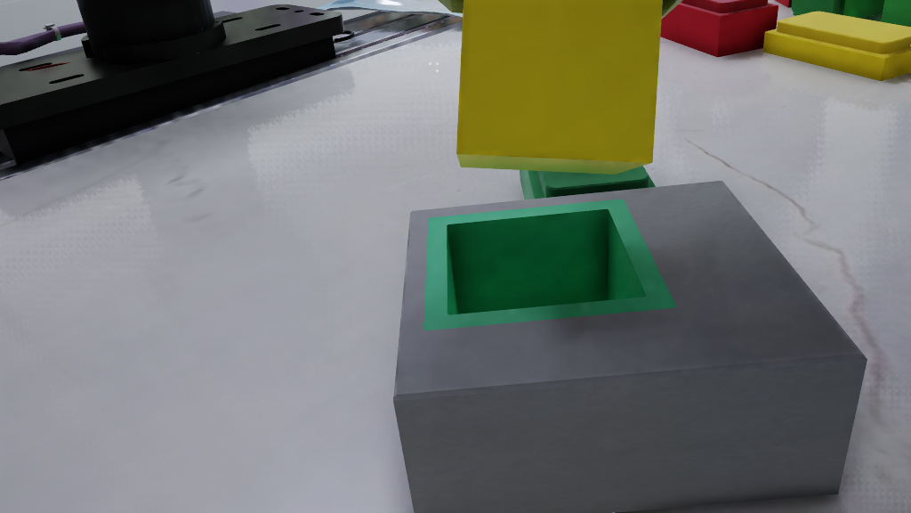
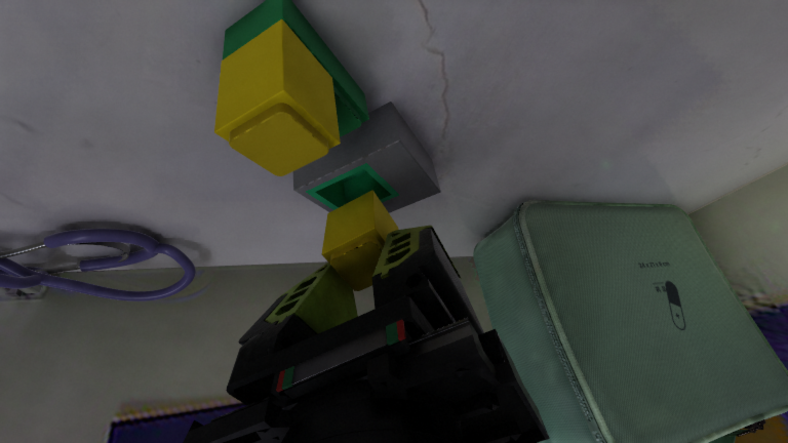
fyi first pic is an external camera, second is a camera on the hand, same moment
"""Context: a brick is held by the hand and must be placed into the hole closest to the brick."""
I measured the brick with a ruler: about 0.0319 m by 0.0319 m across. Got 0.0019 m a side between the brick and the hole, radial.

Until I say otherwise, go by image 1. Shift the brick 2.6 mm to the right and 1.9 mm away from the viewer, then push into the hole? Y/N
No. That move goes the wrong way. Swing the brick's rear end 6° to the left and 27° toward the viewer, pivoting on its leading end. Move the brick 2.6 mm to the left and 1.9 mm away from the viewer. Then slide it straight in.
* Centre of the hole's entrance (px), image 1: (535, 256)
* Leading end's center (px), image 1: (545, 165)
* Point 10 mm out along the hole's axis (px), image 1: (533, 211)
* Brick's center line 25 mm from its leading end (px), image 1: (552, 27)
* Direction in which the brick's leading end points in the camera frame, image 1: [-0.05, 1.00, 0.05]
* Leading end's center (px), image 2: (363, 220)
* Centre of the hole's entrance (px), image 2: (354, 193)
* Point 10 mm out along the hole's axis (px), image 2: (356, 206)
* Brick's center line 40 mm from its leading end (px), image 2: (364, 263)
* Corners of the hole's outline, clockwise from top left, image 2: (314, 192), (364, 169), (391, 194), (347, 213)
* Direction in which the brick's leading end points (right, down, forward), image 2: [-0.08, -0.56, 0.82]
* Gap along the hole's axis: 20.3 mm
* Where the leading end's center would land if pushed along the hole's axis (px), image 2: (359, 193)
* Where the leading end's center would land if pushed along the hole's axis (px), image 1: (549, 260)
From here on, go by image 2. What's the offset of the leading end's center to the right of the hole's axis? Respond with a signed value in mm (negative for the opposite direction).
+3.2
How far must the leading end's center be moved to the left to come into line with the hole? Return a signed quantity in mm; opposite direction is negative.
+3.2
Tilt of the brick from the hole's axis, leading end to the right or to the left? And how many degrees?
Right, 5°
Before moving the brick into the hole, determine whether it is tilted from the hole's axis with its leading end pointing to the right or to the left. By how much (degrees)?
Right, 5°
